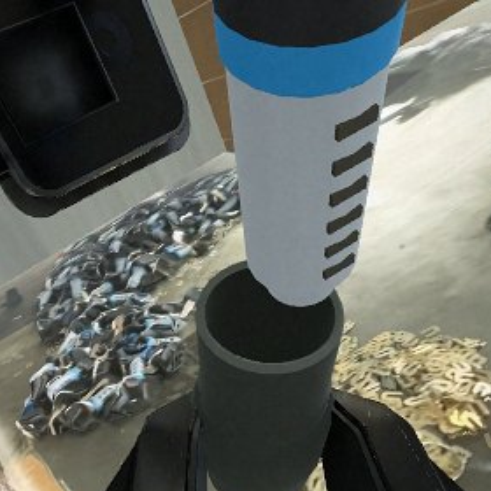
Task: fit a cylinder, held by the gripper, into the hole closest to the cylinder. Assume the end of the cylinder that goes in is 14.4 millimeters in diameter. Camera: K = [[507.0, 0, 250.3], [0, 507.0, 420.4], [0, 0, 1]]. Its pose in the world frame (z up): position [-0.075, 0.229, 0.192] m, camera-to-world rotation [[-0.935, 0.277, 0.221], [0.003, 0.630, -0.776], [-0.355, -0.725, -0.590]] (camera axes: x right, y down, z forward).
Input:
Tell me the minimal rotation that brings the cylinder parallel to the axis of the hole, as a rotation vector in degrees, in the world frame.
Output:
[4, -5, 4]

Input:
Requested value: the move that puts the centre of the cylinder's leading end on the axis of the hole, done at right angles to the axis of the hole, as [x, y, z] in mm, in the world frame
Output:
[4.5, 3.9, 0.2]

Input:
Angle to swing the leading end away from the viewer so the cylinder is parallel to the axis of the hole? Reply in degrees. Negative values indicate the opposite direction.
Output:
-6

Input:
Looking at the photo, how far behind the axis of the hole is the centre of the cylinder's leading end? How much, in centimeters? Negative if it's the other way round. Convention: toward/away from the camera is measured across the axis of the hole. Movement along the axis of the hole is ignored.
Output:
0.5

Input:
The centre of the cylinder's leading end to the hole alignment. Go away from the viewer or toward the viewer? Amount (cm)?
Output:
0.5 cm toward

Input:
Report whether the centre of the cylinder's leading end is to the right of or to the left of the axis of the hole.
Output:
right

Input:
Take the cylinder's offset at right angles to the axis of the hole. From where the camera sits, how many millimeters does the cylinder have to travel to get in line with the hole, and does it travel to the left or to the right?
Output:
4 mm, to the left

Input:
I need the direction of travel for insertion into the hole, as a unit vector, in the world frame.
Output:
[0.35, -0.36, -0.86]

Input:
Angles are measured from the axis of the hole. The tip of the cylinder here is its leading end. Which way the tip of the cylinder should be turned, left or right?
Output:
It should be turned to the left.

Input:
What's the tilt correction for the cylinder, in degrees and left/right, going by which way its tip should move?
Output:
5° left

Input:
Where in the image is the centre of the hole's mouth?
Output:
x=270, y=308

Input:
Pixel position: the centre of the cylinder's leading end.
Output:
x=300, y=277

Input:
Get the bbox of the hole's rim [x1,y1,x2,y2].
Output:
[203, 261, 336, 361]

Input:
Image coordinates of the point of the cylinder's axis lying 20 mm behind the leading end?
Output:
x=304, y=148

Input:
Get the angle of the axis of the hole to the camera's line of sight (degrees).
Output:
43

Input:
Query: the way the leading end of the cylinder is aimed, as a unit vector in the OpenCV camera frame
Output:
[0.07, 0.42, 0.91]

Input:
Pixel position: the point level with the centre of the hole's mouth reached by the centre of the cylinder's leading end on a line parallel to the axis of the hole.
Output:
x=299, y=286
